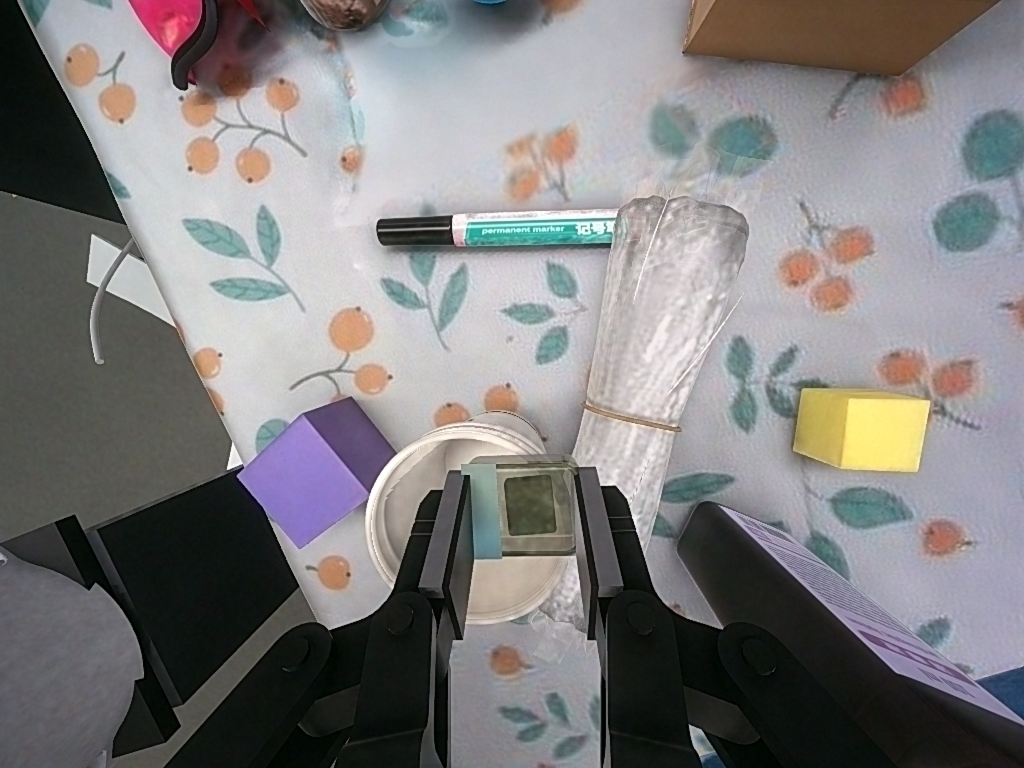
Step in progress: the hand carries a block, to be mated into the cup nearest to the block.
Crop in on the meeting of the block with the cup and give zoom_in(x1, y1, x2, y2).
zoom_in(190, 200, 710, 720)
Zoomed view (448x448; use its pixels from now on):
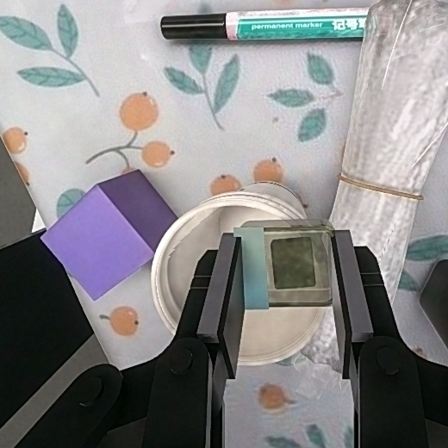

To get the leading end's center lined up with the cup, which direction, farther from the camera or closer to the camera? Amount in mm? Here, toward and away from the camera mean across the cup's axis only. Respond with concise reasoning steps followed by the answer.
Leading end at (288, 254), cup at (238, 286)
Gap along the axis ≈ 12.7 mm
Pushed straight in, it lands at (289, 241)
Its miss has a component of 57.4 px closer to the camera
Scale that way ≈ 2.29 px/mm
Offset = 57.4 / 2.29 = 25.1 mm
=> farther, 25.1 mm

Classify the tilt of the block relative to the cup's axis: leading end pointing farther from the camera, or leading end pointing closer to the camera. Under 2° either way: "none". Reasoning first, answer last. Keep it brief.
If it were straight, the block would be seen about 23° from end-on
It's seen about 18° from end-on
Its tail end leans 23 - 18 = 5° closer to the camera, so its leading end points farther from the camera
=> farther

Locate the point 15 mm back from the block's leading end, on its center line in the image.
(286, 269)

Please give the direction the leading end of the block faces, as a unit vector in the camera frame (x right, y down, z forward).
[0.07, -0.03, 1.00]
